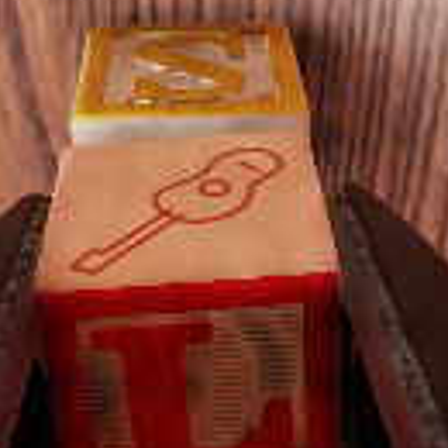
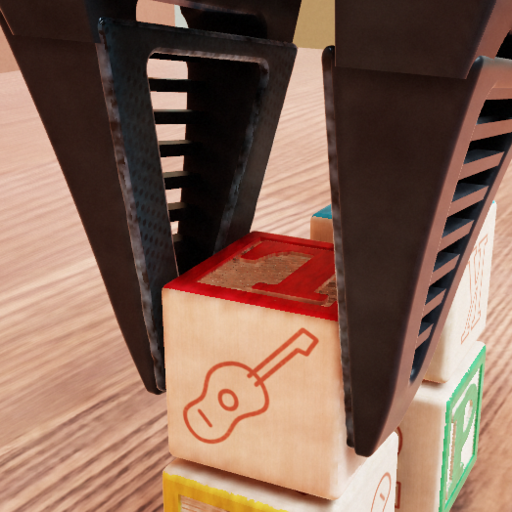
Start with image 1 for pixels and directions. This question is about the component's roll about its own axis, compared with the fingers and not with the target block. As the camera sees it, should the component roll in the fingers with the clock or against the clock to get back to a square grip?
with the clock

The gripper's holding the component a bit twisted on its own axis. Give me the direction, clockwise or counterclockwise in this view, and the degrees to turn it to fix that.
Clockwise, 2°

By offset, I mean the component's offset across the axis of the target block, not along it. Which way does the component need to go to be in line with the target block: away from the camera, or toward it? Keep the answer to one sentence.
It needs to go toward the camera.

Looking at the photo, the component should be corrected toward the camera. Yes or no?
Yes

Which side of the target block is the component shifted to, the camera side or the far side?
The far side, 1.6 mm.

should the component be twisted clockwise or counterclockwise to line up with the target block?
clockwise

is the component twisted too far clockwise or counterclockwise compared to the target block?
counterclockwise
